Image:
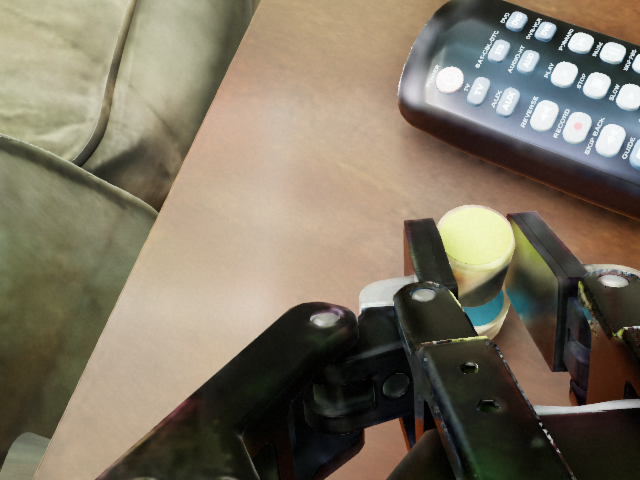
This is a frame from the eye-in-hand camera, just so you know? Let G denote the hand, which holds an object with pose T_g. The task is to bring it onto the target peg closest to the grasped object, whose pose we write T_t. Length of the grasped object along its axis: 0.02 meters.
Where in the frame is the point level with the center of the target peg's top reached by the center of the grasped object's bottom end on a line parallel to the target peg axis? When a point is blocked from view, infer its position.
[463, 289]
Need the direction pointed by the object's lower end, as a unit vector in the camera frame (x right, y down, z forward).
[0.06, 0.54, 0.84]
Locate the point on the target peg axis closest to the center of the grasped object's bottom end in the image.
[479, 280]
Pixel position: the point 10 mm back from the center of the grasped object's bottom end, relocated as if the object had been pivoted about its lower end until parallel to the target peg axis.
[469, 261]
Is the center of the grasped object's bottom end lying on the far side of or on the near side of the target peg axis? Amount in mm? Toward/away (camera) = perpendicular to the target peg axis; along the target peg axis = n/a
0.2 mm to the far side
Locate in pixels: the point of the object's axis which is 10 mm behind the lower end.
[470, 256]
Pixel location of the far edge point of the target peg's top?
[483, 263]
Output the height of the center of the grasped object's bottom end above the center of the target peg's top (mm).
9.8
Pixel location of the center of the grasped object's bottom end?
[466, 276]
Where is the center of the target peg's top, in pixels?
[476, 293]
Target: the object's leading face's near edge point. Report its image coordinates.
[458, 307]
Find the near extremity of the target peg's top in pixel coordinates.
[468, 325]
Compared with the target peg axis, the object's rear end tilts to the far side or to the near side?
Far side
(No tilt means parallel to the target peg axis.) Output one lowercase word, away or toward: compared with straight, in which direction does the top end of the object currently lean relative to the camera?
away
